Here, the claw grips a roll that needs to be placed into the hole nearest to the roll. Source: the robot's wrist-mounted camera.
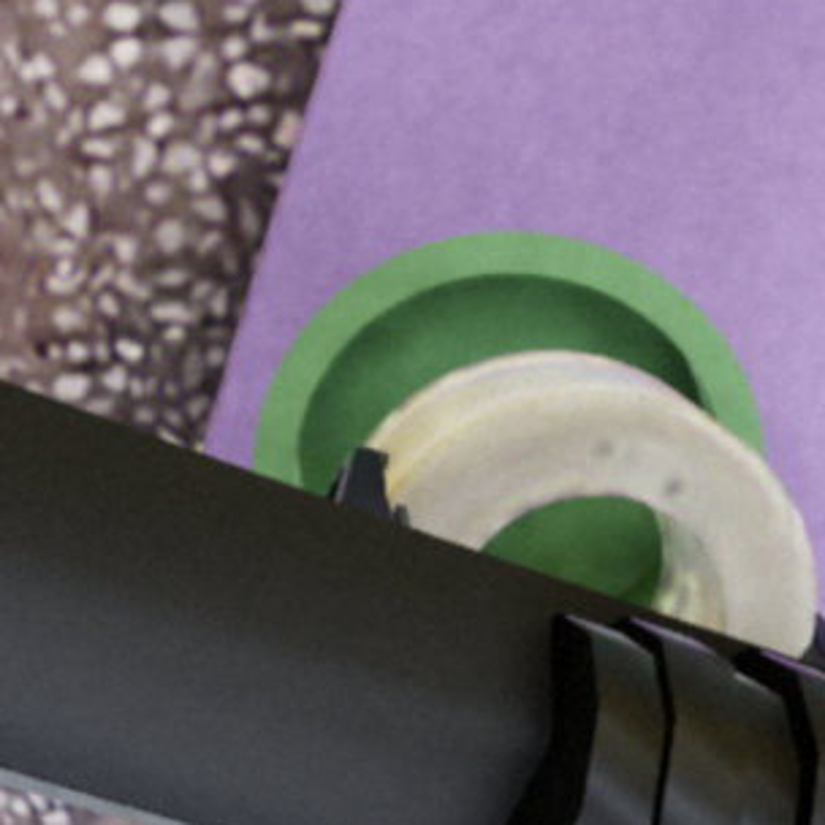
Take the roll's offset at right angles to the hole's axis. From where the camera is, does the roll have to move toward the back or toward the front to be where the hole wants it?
front
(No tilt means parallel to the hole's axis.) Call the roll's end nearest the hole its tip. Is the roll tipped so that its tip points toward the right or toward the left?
Its tip points toward the left.
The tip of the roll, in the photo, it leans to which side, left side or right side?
left
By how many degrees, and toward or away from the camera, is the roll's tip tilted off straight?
2 degrees, away from the camera.
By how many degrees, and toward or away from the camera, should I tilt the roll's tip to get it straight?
2 degrees, toward the camera.
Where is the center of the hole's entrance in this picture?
[511, 484]
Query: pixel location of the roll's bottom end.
[541, 563]
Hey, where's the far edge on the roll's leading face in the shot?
[590, 751]
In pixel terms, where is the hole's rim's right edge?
[722, 431]
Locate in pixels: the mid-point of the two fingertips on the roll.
[563, 582]
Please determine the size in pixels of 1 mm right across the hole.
9.8
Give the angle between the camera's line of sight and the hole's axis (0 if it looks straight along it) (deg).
21
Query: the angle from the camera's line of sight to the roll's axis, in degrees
24
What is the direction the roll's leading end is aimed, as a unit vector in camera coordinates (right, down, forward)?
[-0.30, -0.25, 0.92]
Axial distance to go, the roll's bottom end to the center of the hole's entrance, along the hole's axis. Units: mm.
13.8 mm
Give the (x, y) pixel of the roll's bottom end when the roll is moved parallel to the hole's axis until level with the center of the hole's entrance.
[527, 509]
